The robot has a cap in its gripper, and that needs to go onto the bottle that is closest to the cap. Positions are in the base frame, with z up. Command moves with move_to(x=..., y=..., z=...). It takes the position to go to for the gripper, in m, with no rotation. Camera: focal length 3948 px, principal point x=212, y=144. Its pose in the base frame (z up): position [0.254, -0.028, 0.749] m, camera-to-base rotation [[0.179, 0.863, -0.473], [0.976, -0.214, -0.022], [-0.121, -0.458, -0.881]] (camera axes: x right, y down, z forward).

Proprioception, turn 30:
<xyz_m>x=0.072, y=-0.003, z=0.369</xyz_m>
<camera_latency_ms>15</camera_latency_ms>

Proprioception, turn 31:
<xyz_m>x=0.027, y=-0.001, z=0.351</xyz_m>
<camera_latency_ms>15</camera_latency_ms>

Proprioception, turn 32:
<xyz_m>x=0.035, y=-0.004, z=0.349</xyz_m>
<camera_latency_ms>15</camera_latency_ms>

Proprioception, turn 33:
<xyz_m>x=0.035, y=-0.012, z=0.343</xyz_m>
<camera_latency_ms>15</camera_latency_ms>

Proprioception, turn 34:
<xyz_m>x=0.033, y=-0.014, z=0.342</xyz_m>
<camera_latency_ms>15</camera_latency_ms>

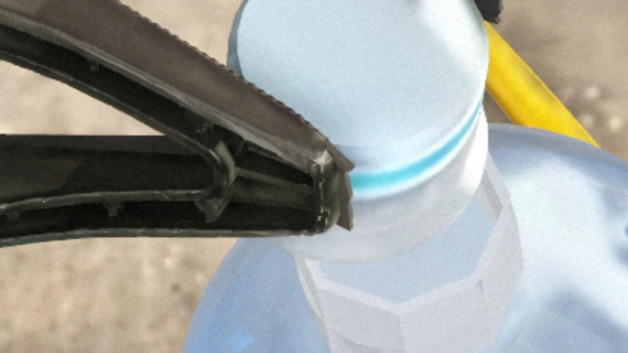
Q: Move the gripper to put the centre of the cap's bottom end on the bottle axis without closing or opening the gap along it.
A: move_to(x=0.037, y=-0.010, z=0.342)
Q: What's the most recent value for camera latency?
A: 15 ms
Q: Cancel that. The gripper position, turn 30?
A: x=0.072, y=-0.003, z=0.369
